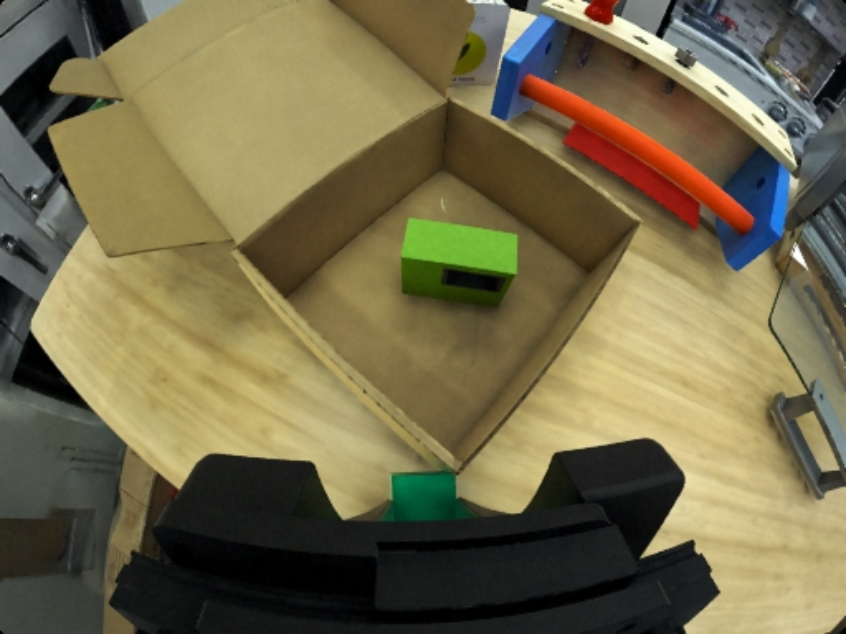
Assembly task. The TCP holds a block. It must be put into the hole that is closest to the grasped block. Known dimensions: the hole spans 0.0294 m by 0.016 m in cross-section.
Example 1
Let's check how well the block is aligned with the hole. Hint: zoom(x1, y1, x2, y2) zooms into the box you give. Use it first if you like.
zoom(250, 180, 630, 560)
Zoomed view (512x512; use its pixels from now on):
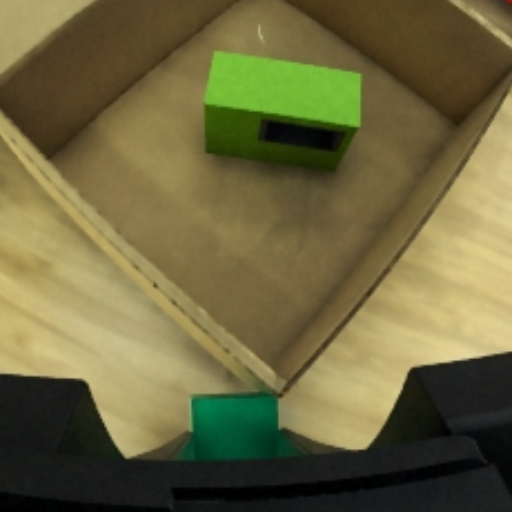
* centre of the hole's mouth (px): (300, 136)
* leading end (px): (232, 395)
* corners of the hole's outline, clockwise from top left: (267, 121), (339, 132), (331, 149), (264, 139)
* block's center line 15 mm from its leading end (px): (233, 437)
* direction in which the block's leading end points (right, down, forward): [-0.03, -0.95, 0.32]
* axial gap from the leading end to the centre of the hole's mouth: 104.8 mm
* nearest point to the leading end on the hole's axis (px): (270, 399)
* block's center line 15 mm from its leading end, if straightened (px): (225, 437)
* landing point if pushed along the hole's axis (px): (269, 123)
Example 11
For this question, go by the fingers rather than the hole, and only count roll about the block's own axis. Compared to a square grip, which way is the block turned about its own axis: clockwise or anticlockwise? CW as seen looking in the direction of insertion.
clockwise
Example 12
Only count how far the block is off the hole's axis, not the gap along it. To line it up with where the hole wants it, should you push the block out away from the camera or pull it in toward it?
Push out
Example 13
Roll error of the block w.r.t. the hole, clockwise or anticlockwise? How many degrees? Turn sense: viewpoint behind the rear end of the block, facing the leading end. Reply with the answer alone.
6° clockwise
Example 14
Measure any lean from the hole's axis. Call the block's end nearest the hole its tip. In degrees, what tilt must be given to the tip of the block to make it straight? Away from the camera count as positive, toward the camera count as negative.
+4°
